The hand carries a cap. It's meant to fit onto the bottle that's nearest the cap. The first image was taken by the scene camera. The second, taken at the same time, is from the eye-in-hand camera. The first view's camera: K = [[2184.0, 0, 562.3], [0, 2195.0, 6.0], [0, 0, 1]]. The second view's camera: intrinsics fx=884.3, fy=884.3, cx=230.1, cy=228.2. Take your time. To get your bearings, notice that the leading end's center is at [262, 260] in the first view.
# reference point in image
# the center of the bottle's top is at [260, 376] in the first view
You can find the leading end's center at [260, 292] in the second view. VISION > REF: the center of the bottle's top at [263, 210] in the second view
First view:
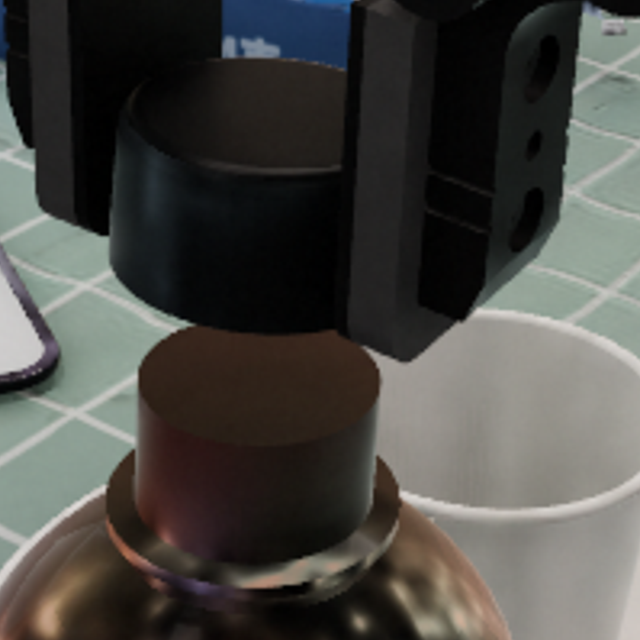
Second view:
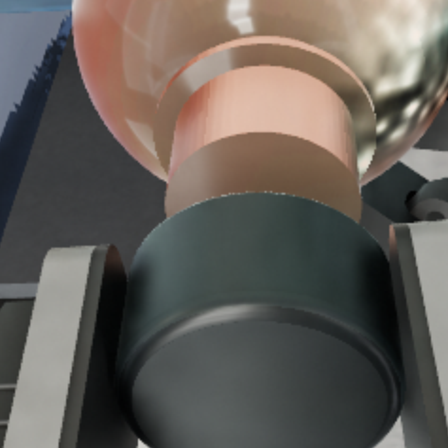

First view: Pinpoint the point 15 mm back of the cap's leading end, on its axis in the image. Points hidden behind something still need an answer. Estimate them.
[274, 124]
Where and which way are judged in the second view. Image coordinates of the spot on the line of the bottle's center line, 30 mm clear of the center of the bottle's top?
[258, 407]
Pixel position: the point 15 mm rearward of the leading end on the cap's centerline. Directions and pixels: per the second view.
[259, 396]
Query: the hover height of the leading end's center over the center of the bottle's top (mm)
13.8 mm
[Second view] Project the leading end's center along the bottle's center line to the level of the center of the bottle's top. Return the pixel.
[262, 212]
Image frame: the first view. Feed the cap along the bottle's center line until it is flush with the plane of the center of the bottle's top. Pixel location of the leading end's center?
[257, 377]
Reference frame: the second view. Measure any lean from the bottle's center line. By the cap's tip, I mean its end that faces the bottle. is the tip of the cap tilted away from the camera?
yes
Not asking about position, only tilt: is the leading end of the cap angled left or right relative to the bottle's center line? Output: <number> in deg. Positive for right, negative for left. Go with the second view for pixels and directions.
-1
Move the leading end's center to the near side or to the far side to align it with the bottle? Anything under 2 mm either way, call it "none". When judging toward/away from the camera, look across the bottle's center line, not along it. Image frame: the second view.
none
